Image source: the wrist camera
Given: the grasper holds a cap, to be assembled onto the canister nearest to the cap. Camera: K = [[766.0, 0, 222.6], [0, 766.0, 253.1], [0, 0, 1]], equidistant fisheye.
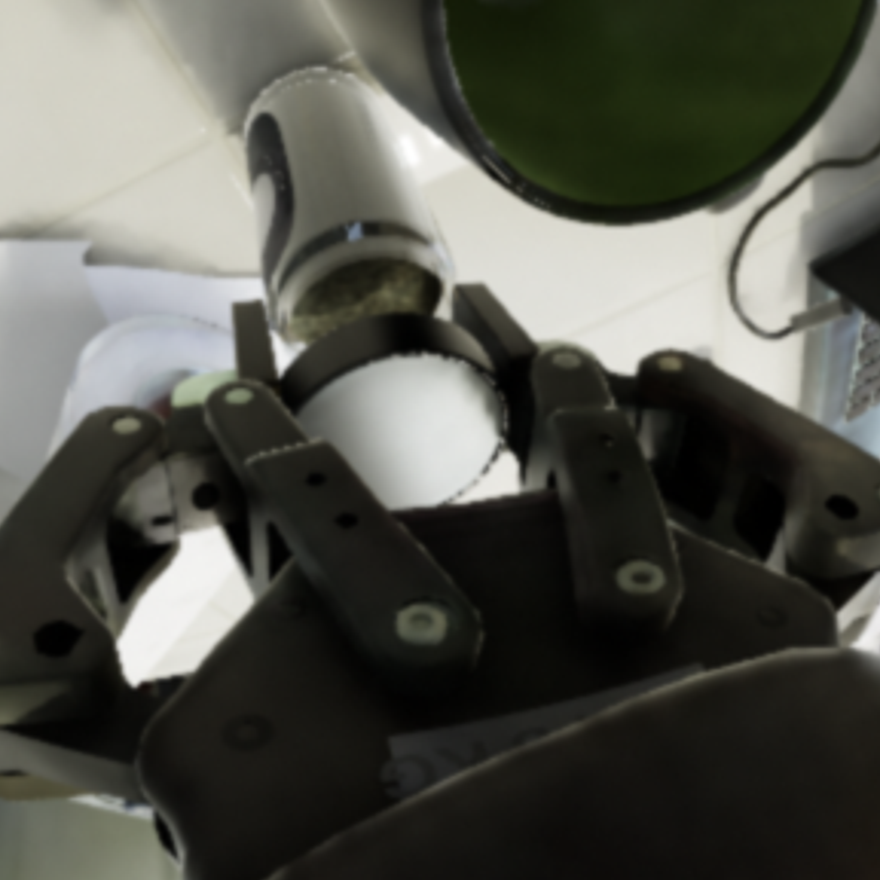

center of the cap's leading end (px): (382, 407)
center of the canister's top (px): (366, 305)
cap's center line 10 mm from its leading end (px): (393, 441)
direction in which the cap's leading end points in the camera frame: [-0.04, -0.48, 0.87]
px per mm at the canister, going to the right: 4.5
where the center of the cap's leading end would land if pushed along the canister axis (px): (357, 309)
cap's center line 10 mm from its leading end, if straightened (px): (392, 447)
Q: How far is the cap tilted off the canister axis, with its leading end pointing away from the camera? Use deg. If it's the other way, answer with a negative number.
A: +9
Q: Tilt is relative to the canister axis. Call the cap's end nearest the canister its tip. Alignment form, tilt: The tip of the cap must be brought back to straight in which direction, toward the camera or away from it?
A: The tip must be brought back 9° toward the camera.
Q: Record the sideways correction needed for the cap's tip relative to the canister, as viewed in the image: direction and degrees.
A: Right, 2°
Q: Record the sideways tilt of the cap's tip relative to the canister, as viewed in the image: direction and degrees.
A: Left, 2°
